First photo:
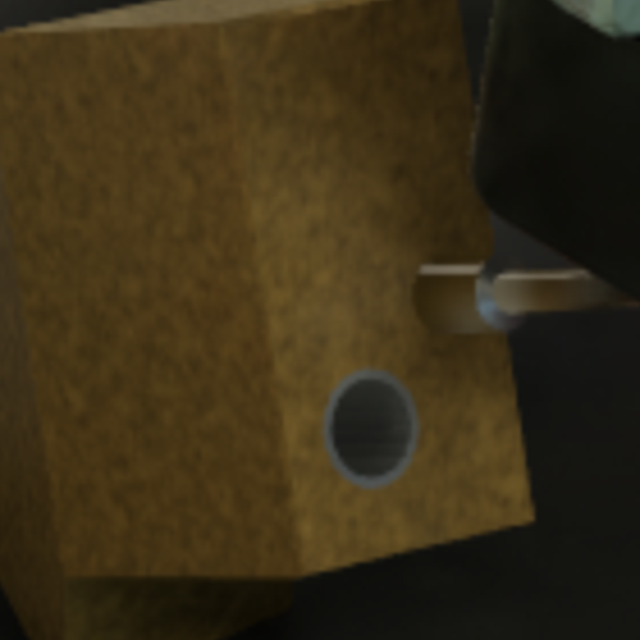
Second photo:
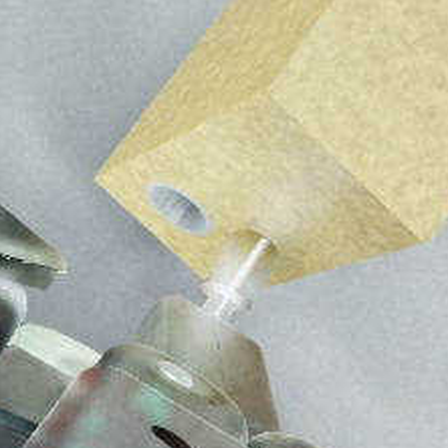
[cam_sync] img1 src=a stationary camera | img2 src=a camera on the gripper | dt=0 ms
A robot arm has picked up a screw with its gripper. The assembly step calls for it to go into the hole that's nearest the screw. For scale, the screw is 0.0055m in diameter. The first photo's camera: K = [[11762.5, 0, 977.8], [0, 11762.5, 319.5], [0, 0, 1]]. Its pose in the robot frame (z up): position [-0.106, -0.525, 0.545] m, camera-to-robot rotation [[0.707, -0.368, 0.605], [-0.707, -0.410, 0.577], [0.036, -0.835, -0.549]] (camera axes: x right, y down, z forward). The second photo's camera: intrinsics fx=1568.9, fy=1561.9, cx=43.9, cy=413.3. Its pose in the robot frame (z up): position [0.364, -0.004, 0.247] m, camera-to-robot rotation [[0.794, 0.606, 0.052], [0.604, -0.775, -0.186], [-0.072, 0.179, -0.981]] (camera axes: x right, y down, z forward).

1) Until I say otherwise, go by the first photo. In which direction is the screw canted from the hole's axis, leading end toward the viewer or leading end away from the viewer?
Toward
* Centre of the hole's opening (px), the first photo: [371, 428]
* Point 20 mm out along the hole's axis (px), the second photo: [75, 346]
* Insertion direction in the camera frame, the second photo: [0.57, -0.77, 0.28]
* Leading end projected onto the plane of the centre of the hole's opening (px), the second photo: [261, 238]
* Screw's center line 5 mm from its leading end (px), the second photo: [234, 281]
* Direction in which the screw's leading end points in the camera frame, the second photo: [0.52, -0.81, 0.27]
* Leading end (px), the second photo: [257, 244]
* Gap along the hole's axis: 0.8 mm
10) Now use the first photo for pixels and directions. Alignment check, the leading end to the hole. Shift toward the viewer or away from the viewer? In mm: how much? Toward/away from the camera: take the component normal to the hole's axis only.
5.7 mm toward
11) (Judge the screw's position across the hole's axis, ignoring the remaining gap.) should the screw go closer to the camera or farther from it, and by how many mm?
closer to the camera, 5.7 mm
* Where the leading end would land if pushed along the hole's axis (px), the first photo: [431, 296]
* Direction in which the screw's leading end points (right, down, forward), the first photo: [-0.70, 0.03, 0.72]
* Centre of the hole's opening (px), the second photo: [178, 208]
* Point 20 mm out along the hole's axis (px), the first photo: [542, 426]
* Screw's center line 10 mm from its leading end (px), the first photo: [530, 291]
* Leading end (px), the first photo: [438, 296]
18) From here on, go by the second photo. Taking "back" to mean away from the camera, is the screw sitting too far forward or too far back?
too far forward
